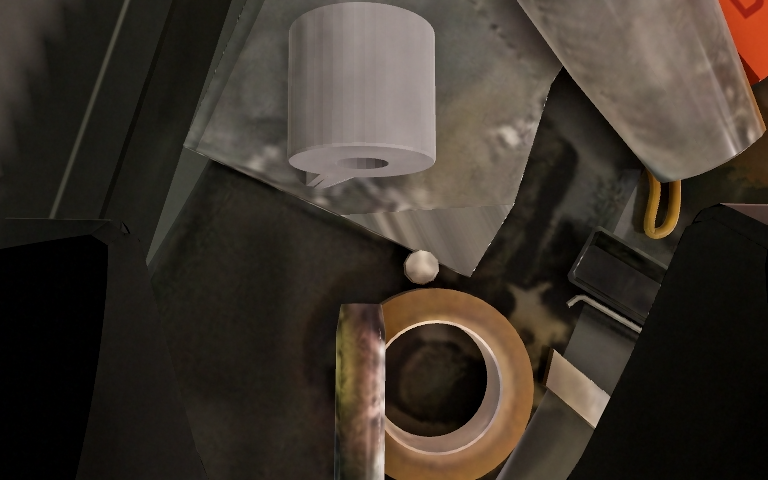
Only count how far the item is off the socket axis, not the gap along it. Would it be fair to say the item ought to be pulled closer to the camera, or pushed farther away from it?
pulled
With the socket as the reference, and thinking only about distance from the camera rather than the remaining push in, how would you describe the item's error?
Further from the camera than the target
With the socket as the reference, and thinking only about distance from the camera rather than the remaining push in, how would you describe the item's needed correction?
Closer to the camera
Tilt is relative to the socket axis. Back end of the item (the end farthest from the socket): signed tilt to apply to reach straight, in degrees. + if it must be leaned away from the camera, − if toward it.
5°
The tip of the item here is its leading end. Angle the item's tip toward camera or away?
toward
